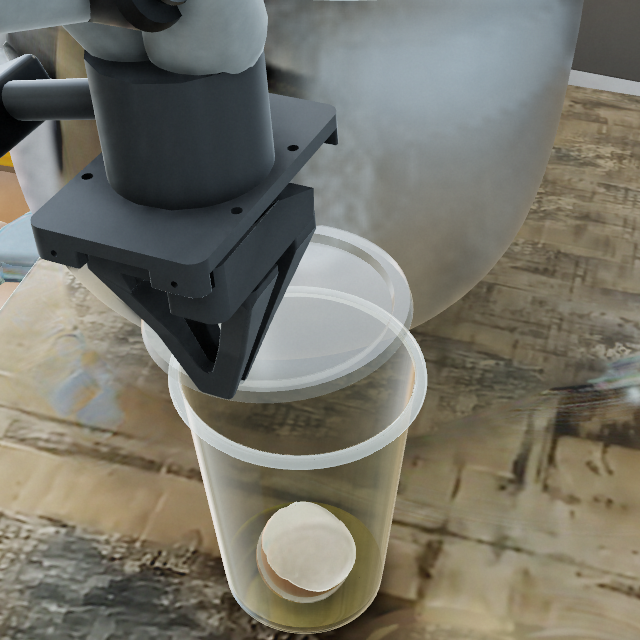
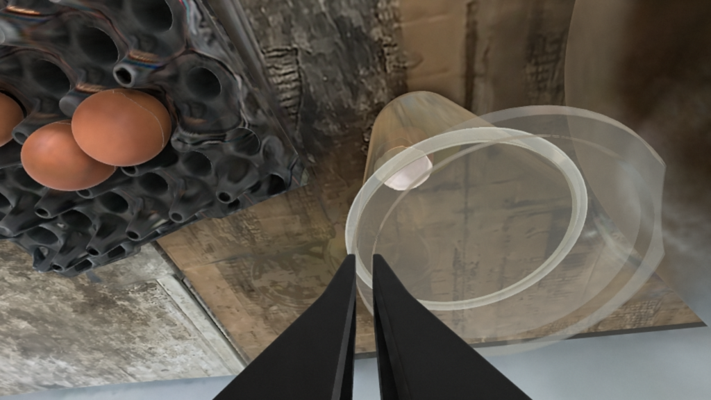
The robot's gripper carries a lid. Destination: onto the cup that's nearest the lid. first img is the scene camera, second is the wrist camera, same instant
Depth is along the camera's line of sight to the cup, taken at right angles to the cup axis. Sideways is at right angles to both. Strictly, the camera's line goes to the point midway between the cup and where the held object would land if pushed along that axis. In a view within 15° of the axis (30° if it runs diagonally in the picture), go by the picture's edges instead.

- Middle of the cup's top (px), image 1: (297, 367)
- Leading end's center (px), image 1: (277, 310)
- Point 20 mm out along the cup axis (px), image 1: (298, 331)
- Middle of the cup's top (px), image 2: (461, 241)
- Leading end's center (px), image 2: (499, 256)
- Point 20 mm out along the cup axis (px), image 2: (475, 274)
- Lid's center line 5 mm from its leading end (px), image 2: (504, 265)
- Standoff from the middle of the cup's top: 22.4 mm
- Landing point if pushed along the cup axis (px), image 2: (479, 219)
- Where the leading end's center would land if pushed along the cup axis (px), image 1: (276, 349)

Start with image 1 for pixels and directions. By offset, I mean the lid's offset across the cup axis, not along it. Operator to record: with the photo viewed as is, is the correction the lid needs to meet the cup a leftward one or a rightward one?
Rightward

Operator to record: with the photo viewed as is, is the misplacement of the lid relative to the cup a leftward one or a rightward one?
Leftward

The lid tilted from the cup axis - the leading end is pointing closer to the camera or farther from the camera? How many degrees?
Closer, 1.8°

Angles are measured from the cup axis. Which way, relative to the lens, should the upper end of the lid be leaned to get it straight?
Toward the lens

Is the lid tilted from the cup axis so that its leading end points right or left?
Right

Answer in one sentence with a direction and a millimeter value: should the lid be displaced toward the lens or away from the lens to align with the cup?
It should be displaced 10.6 mm toward the lens.

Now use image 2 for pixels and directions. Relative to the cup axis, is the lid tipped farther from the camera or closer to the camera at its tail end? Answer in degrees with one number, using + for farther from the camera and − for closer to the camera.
-4.6
